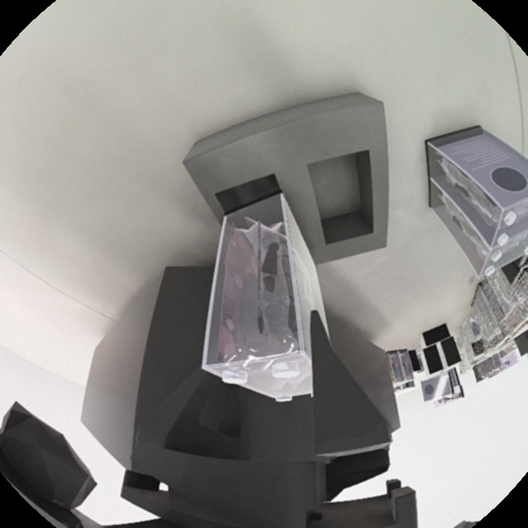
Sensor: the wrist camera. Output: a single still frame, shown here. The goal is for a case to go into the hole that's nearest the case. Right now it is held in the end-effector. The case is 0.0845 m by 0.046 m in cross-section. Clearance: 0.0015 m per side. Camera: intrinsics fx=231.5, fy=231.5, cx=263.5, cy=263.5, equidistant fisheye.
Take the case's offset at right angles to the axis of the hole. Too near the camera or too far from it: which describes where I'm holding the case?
Too far from it.
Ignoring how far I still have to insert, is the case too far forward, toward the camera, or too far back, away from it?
It's too far back.
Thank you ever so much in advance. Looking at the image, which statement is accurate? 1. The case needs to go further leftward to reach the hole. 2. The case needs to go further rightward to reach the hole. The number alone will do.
1
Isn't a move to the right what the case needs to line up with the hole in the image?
No
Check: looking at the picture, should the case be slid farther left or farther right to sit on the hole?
Farther left
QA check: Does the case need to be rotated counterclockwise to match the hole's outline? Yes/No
No
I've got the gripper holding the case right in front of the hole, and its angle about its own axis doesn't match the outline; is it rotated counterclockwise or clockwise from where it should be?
It's rotated 5° counterclockwise from where it should be.
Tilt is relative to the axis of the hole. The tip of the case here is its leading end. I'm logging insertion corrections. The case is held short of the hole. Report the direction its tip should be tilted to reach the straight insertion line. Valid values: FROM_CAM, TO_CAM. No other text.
TO_CAM
